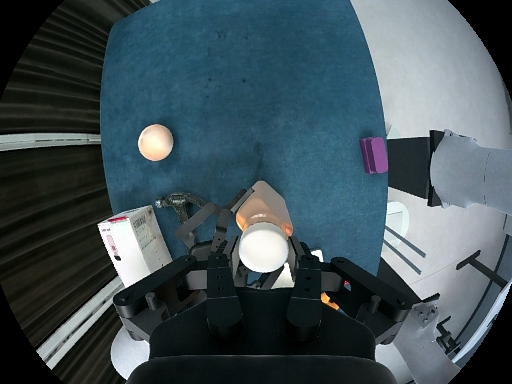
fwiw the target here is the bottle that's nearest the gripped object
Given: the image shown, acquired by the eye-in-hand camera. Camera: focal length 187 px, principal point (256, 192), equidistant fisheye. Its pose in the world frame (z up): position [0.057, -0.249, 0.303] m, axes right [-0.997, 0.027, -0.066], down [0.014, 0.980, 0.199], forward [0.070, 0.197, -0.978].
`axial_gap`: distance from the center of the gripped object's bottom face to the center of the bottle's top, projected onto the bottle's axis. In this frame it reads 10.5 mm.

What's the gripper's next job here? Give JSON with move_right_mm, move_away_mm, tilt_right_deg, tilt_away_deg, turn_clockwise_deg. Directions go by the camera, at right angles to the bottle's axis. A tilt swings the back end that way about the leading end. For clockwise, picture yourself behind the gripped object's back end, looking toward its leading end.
{"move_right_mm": -0.3, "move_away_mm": -0.2, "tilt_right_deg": -1, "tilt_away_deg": -2, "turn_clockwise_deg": 0}
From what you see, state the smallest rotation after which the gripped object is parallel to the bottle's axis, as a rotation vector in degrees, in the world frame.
[2, 1, 0]
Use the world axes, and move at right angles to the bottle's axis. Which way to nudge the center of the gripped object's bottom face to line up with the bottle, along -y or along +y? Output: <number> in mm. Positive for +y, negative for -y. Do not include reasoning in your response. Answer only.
-0.3
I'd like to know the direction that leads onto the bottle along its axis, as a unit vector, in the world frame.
[0.00, 0.00, -1.00]
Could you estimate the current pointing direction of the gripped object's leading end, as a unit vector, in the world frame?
[0.02, -0.03, -1.00]
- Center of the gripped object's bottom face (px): (263, 243)
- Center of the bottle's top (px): (263, 238)
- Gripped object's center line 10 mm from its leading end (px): (263, 249)
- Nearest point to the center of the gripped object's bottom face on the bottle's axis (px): (263, 243)
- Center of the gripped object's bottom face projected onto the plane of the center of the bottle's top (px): (264, 238)
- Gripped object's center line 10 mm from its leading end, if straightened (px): (263, 249)
